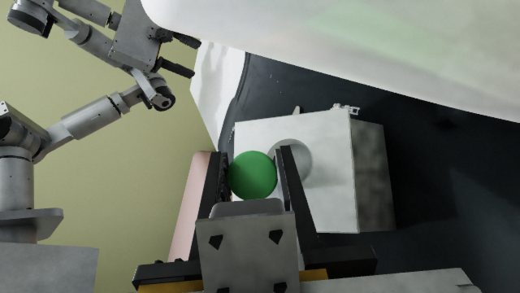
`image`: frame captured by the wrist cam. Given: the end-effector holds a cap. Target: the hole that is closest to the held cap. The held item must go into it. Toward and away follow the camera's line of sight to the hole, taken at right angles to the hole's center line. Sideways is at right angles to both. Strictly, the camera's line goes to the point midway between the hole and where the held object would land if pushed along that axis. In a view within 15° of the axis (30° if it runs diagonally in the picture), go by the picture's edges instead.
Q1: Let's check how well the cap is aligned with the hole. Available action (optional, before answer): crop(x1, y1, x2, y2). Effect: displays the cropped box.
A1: crop(180, 70, 340, 230)
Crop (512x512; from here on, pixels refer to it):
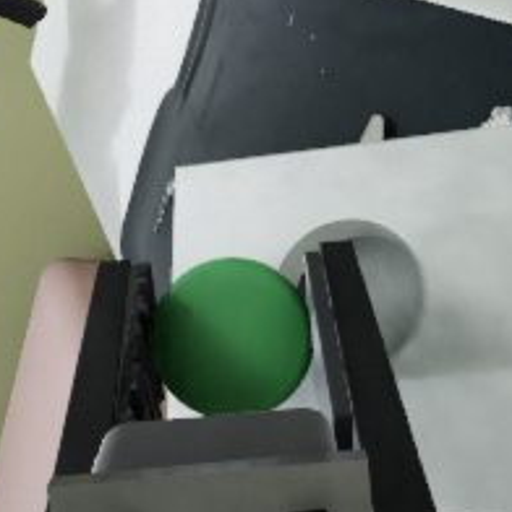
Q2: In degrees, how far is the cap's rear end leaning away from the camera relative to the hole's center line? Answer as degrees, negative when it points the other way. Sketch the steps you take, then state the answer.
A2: Leading end at (236, 329)
20 mm back along its center line: (233, 337)
If it were straight, that would be at (199, 313)
The difference has a component of 37.2 px towards the camera
At about 4.52 px/mm, that's 37.2 / 4.52 = 8.2 mm
Its rear end leans asin(8.2 / 20) = 24° that way, so its leading end points away from the camera
Answer: -24
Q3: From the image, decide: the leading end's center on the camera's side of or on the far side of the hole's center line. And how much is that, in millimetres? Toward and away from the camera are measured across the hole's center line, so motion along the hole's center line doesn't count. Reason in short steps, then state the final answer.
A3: Leading end at (236, 329), hole at (346, 294)
Gap along the axis ≈ 10.5 mm
Pushed straight in, it lands at (253, 336)
Its miss has a component of 61.0 px away from the camera
Scale that way ≈ 4.09 px/mm
Offset = 61.0 / 4.09 = 14.9 mm
Answer: far side, 14.9 mm
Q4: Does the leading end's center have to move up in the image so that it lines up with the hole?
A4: yes
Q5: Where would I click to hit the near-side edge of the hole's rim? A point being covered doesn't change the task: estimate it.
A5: (414, 329)
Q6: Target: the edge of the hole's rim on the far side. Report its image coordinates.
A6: (282, 260)
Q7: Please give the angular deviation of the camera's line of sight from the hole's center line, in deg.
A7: 19°
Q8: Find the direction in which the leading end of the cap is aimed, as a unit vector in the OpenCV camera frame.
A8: [0.01, 0.02, 1.00]
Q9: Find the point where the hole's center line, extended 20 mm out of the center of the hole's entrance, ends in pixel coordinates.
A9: (320, 275)
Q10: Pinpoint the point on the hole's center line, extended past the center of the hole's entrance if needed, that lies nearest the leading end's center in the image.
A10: (333, 284)
